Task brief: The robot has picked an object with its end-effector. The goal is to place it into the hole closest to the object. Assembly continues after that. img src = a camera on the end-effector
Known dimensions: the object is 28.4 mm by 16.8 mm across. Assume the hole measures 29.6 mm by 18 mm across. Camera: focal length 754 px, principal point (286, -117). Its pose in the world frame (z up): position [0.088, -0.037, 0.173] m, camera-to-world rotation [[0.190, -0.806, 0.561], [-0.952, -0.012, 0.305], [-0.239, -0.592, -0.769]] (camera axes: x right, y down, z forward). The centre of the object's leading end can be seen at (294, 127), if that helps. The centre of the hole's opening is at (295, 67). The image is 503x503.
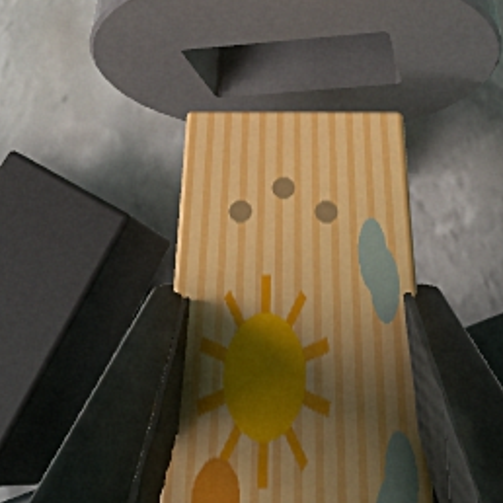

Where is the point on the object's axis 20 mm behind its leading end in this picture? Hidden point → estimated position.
(295, 288)
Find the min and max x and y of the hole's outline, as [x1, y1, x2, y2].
[179, 31, 401, 97]
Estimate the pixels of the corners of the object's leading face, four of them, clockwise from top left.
(186, 109), (403, 110), (389, 142), (199, 142)
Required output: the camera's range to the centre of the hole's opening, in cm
11.5 cm
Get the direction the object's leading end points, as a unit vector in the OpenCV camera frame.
[0.01, -0.84, 0.54]
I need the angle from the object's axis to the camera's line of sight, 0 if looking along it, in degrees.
75
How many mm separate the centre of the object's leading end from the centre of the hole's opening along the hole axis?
9.0 mm
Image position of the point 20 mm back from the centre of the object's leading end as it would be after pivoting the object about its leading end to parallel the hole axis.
(294, 287)
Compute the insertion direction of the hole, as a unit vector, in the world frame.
[0.98, 0.19, 0.00]
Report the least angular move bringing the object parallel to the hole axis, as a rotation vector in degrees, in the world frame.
[-1, 5, 1]
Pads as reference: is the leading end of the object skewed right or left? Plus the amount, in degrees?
0 deg
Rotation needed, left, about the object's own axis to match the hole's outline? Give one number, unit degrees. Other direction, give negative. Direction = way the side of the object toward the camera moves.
12
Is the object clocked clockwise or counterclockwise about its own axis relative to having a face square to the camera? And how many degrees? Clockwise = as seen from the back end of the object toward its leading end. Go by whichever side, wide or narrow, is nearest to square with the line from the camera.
0 deg
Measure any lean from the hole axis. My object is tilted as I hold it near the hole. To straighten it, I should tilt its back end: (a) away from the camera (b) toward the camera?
b
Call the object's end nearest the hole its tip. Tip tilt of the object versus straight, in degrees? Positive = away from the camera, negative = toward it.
-5°
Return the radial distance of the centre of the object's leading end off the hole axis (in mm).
0.1
